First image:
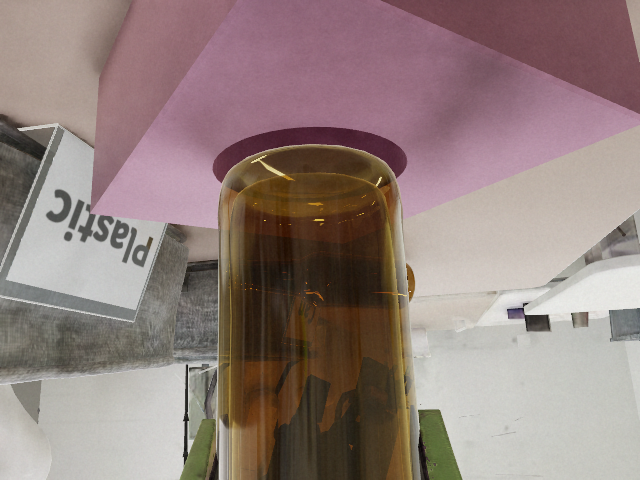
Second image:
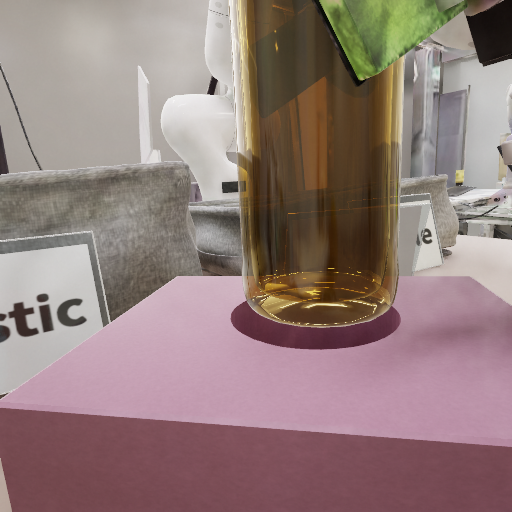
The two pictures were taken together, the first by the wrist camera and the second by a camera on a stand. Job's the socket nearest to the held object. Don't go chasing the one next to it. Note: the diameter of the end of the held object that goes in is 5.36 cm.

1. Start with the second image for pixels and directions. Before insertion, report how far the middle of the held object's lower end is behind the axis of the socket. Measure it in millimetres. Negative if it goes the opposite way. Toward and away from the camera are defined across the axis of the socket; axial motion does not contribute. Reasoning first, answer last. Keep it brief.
The second image: leading end at [317, 304], socket at [312, 312]
The first image: leading end at [308, 175], socket at [310, 171]
Let g be the gap along the axis, d the offset away from the second image's camera, and s the offset to the right in the second image
s ≈ 1.9 mm
In the second image it looks 2.9 mm out along the axis: 0.94 g + 0.35 d = 2.9
In the first image it looks -0.5 mm across the axis (right is positive): -0.86 d + 0.52 s = -0.5
Solving: g = 2.4 mm, d = 1.7 mm
=> 1.7

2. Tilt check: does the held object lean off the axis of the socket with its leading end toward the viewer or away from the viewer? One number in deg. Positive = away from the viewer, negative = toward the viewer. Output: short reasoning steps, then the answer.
If it were straight, the held object would be seen about 71° from end-on
It's seen about 71° from end-on
Its rear end leans 71 - 71 = 0°
=> 0
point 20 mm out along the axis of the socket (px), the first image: [313, 234]
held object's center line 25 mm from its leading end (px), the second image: [317, 235]
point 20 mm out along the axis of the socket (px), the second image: [311, 257]
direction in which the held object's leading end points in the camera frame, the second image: [0.04, 0.98, 0.20]
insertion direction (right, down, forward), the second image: [0.05, 0.98, 0.21]
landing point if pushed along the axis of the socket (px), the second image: [318, 310]
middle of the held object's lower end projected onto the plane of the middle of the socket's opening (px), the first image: [308, 168]
